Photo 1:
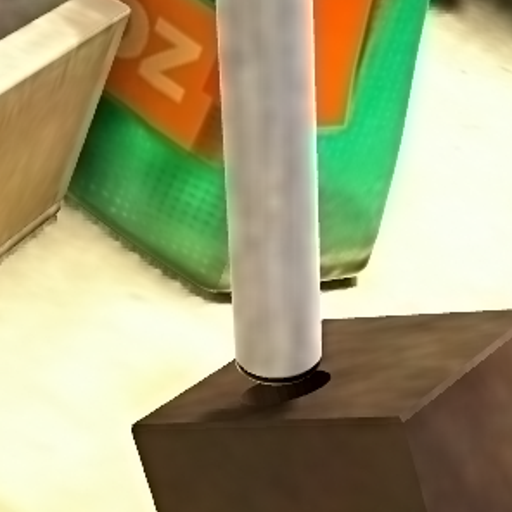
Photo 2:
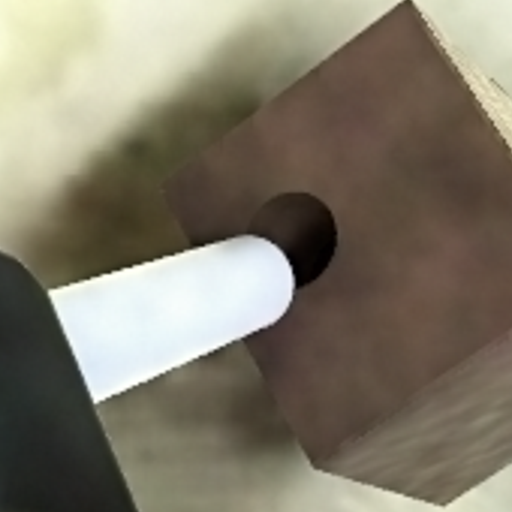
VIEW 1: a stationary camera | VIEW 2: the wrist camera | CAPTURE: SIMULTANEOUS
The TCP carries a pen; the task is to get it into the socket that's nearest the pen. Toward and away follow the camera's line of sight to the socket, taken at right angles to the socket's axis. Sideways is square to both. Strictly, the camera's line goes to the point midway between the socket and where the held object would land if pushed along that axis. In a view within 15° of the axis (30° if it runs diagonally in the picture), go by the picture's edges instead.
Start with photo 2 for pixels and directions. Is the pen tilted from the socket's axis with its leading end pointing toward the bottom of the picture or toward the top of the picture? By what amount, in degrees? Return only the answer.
up, 14°

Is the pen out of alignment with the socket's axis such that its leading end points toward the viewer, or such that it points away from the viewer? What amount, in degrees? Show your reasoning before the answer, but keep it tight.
Leading end at (254, 280)
30 mm back along its center line: (114, 332)
If it were straight, that would be at (76, 192)
The difference has a component of 84.2 px toward the viewer
At about 11.65 px/mm, that's 84.2 / 11.65 = 7.2 mm
Its rear end leans asin(7.2 / 30) = 14° that way, so its leading end points away from the viewer
So: away, 14°

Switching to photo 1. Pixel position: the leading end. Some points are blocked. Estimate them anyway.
(278, 365)

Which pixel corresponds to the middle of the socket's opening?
(285, 387)

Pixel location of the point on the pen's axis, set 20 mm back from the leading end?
(271, 181)

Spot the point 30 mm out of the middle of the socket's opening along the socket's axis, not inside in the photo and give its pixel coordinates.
(202, 94)

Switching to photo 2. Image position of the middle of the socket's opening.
(290, 240)

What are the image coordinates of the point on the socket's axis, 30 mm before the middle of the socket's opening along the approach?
(124, 146)

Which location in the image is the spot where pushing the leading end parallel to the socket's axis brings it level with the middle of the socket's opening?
(272, 289)

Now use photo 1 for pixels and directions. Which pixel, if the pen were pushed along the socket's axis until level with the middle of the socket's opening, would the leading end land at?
(289, 400)
